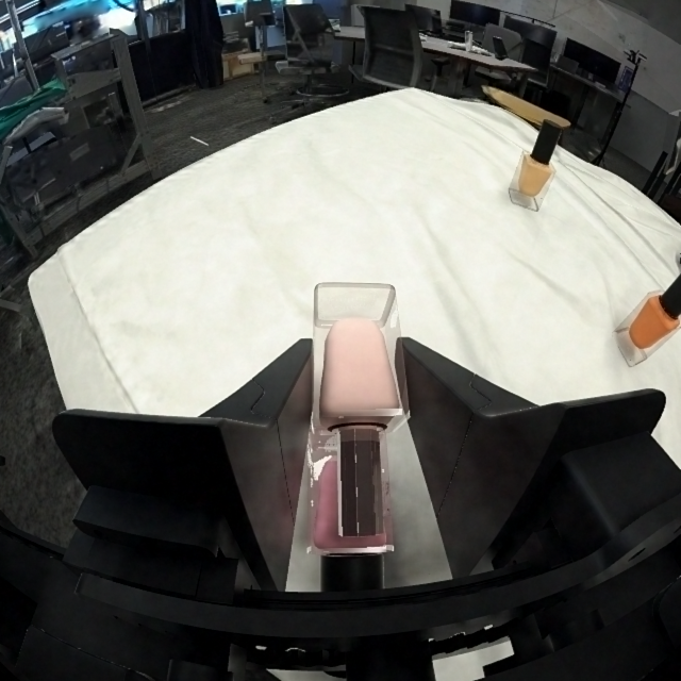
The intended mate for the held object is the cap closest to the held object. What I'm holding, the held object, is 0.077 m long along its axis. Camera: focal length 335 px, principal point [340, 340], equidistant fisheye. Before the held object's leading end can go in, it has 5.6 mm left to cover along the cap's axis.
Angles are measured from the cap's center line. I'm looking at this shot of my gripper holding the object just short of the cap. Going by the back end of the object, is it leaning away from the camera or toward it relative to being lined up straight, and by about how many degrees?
Toward the camera, 7°
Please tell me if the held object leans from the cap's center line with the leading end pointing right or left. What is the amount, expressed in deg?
0 deg
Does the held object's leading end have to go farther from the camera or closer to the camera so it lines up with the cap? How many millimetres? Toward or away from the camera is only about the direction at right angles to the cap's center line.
Can't tell exactly from this view: probably between 12.0 mm closer and 10.0 mm farther. I'd look again from closer, or from another side.
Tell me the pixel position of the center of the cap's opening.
[351, 554]
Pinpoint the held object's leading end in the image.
[361, 534]
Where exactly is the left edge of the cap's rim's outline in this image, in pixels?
[324, 554]
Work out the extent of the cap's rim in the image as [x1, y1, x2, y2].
[325, 552, 378, 555]
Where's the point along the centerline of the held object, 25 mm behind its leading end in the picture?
[358, 451]
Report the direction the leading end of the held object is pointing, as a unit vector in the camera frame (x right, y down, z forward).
[0.02, 0.90, -0.44]
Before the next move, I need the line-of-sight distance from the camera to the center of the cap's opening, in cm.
9.6 cm
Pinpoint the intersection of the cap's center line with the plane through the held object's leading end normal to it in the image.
[351, 534]
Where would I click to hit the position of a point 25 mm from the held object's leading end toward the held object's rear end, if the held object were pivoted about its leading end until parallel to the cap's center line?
[359, 453]
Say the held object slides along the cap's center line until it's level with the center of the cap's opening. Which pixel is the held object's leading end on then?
[361, 553]
